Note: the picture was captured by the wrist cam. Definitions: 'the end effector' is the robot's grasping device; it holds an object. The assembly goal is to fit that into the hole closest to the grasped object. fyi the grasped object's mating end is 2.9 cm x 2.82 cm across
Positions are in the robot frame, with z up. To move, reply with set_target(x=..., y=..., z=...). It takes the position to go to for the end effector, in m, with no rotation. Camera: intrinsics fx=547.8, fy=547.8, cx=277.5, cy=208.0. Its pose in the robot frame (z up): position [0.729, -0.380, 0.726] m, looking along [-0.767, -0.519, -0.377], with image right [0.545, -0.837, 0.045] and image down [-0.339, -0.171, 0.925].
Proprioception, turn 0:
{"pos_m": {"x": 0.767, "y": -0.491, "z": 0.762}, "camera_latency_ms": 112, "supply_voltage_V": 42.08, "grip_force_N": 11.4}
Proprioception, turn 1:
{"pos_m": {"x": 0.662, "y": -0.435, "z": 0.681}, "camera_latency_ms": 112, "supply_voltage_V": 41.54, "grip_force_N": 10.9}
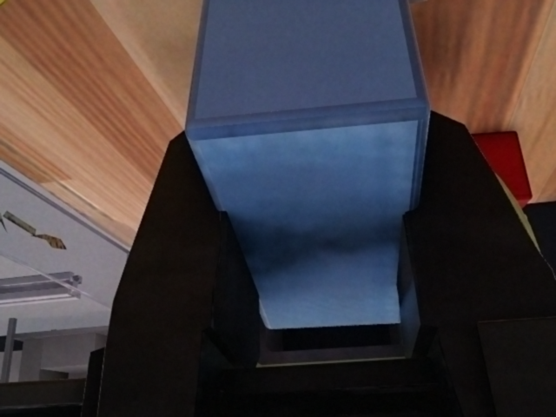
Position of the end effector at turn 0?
{"x": 0.767, "y": -0.491, "z": 0.762}

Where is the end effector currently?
{"x": 0.662, "y": -0.435, "z": 0.681}
